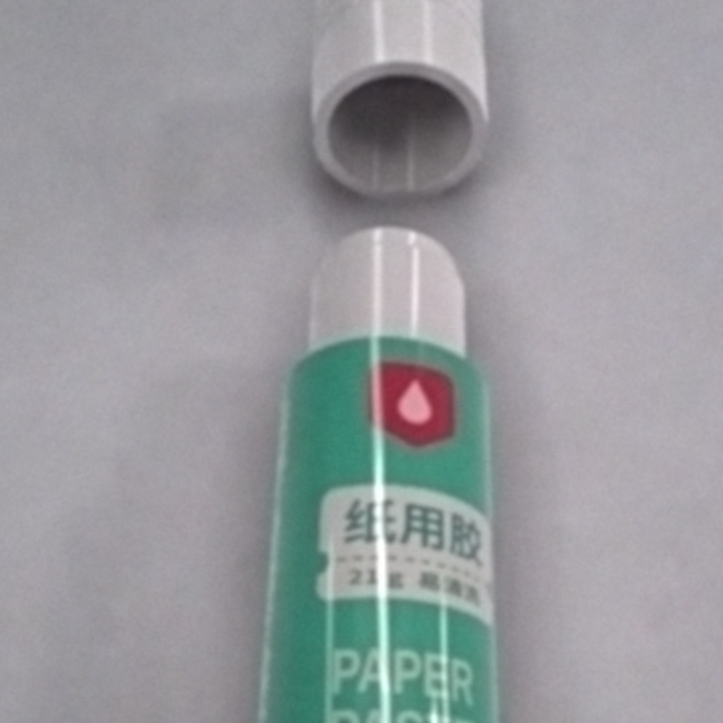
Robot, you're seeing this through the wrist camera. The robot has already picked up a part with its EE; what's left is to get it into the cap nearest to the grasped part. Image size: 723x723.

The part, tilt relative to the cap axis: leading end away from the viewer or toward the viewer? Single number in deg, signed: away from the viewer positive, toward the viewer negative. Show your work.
If it were straight, the part would be seen about 50° from end-on
It's seen about 49° from end-on
Its back end leans 50 - 49 = 1° toward the viewer, so its leading end points away from the viewer
Final answer: 1
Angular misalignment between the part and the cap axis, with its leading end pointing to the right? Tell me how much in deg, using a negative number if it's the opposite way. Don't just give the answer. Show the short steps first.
Leading end at (388, 275)
50 mm back along its center line: (380, 636)
If it were straight, that would be at (391, 640)
The difference has a component of 11.0 px to the left
At about 9.11 px/mm, that's 11.0 / 9.11 = 1.2 mm
Its back end leans asin(1.2 / 50) = 1° that way, so its leading end points to the right
Final answer: 1
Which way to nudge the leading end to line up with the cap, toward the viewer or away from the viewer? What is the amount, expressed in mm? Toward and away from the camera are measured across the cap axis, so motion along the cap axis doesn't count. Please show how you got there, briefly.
Leading end at (388, 275), cap at (399, 136)
Gap along the axis ≈ 26.9 mm
Pushed straight in, it lands at (387, 122)
Its miss has a component of 14.1 px toward the viewer
Scale that way ≈ 5.63 px/mm
Offset = 14.1 / 5.63 = 2.5 mm
Final answer: 2.5 mm away
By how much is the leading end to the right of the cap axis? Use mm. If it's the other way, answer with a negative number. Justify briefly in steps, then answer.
Leading end at (388, 275), cap at (399, 136)
Gap along the axis ≈ 26.9 mm
Pushed straight in, it lands at (387, 122)
Its miss has a component of 12.3 px to the left
Scale that way ≈ 7.0 px/mm
Offset = 12.3 / 7.0 = 1.8 mm
Final answer: -1.8
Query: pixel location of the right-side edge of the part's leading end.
(456, 276)
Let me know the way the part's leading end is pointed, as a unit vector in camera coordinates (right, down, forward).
[0.02, -0.91, 0.41]
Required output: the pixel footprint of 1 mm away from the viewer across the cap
5.5
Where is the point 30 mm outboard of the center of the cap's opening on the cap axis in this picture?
(402, 307)
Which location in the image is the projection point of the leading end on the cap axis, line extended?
(402, 288)
